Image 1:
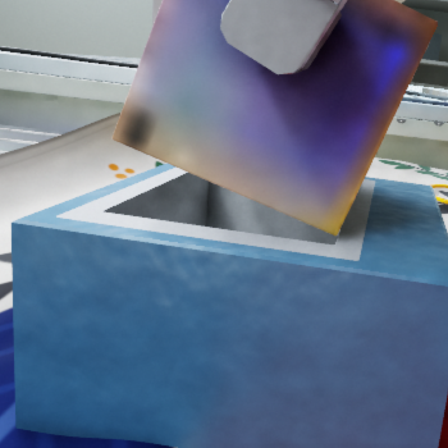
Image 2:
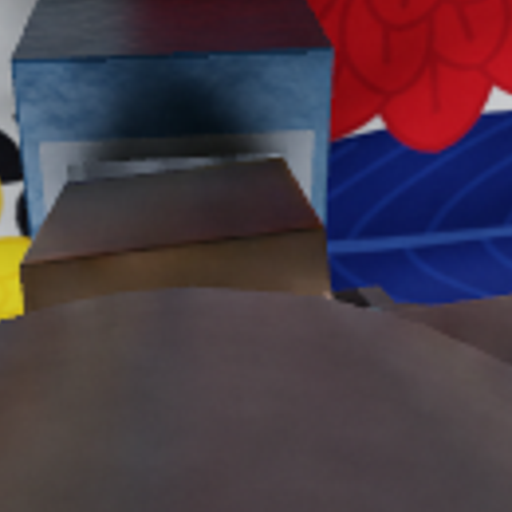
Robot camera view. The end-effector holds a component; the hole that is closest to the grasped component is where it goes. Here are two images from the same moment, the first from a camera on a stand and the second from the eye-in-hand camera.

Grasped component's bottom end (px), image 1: [257, 162]
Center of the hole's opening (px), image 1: [257, 194]
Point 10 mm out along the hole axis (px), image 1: [259, 163]
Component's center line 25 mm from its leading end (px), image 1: [289, 90]
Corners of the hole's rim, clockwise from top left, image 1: [101, 211], [209, 162], [357, 182], [334, 245]
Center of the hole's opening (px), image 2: [181, 250]
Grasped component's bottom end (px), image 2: [186, 276]
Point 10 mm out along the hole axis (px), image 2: [182, 274]
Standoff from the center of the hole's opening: 11 mm
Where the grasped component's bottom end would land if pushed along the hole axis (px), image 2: [185, 251]
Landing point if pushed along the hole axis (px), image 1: [255, 194]

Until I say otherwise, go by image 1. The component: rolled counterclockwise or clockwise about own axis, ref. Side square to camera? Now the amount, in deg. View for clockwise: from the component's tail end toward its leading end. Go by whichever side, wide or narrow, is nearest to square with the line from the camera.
Clockwise, 9°

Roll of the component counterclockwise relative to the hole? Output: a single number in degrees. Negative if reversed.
5

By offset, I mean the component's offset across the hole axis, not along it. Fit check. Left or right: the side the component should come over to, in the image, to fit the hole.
Right

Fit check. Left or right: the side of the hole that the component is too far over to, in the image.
Left

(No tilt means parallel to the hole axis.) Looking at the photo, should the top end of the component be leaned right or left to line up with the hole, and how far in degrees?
Left, 17°
